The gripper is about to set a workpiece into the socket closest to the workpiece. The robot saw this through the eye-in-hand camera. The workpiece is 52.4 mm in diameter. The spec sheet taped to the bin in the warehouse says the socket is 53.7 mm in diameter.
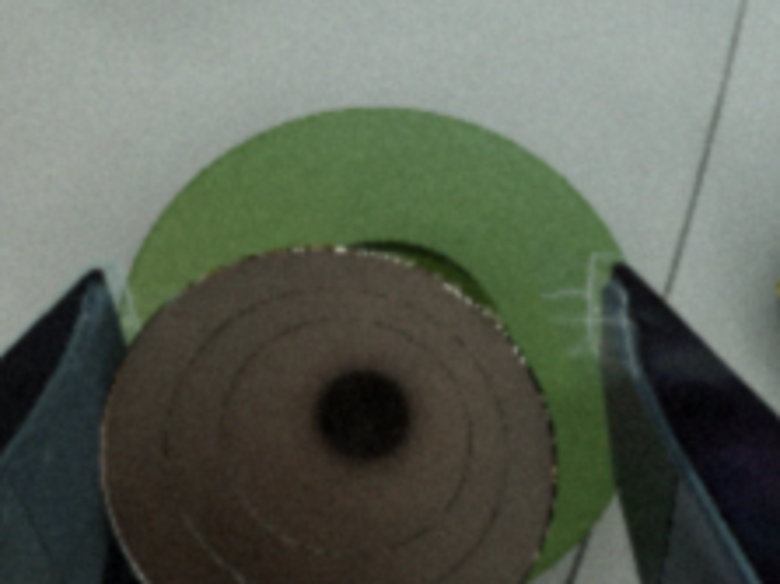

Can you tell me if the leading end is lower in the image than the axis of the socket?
yes

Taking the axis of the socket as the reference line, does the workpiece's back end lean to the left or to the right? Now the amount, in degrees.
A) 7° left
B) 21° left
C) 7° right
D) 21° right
A

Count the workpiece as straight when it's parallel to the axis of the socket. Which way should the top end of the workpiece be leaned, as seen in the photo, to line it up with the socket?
Right

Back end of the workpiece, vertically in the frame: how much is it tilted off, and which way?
10°, down

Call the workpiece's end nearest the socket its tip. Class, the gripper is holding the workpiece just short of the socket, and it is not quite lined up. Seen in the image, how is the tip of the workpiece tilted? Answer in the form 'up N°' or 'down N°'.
up 10°

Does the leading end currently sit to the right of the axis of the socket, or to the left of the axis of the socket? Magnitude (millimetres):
right, 1 mm

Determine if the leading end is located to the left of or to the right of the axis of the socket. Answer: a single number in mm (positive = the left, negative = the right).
-1
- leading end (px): [390, 373]
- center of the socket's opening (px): [385, 357]
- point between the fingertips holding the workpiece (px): [327, 317]
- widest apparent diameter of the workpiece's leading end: 250 px
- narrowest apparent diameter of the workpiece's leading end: 238 px
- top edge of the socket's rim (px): [386, 240]
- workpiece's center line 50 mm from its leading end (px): [375, 396]
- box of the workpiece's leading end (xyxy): [266, 253, 516, 492]

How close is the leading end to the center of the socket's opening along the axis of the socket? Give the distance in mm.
Hard to tell from nearly end-on: roughly 0 to 16 mm. A look from the side would help.
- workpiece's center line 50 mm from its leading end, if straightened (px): [412, 343]
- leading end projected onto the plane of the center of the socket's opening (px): [388, 377]
